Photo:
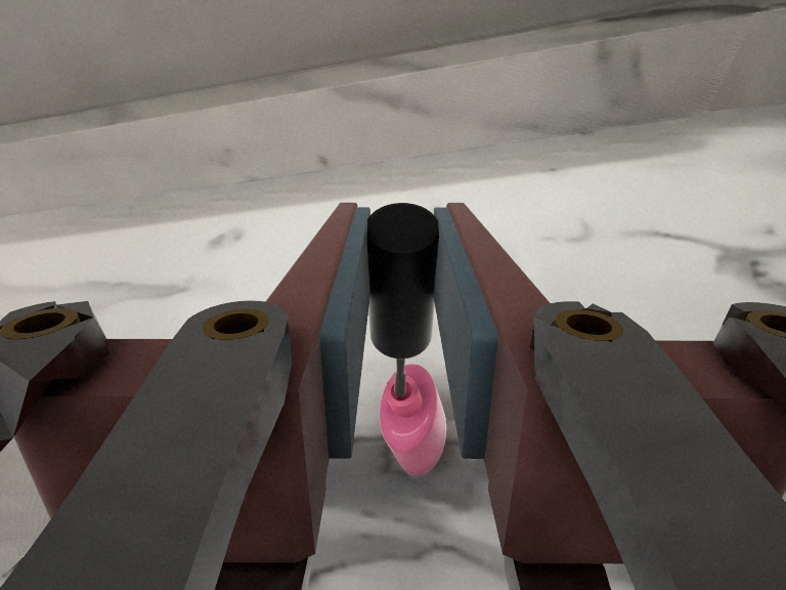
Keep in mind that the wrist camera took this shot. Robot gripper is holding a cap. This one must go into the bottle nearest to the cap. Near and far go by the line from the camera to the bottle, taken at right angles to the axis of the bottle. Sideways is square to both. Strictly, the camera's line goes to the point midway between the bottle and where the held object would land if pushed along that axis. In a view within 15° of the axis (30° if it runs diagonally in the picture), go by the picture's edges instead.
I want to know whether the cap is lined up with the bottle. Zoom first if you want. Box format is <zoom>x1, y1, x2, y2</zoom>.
<zoom>330, 310, 440, 420</zoom>
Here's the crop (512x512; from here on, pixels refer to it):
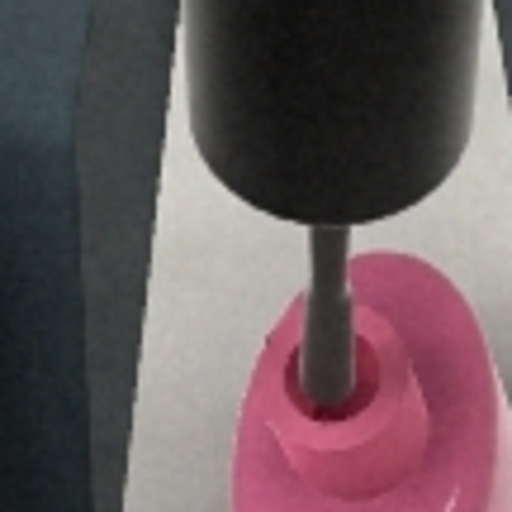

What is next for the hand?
Tilt the cap's rear end 11.8° left, pivoting on its leading end. Shift the cap 1 mm away from the camera. Then push it straight in.

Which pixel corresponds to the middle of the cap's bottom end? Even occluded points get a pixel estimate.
(327, 379)

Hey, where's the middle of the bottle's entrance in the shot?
(332, 375)

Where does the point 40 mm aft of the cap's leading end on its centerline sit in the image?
(331, 38)

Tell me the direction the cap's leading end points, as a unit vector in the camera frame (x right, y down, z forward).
[0.01, 0.63, 0.77]

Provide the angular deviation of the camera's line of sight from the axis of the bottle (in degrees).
23.4°

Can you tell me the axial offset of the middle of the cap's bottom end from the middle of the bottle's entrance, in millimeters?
3 mm

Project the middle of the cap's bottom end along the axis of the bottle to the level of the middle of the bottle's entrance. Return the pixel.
(334, 395)
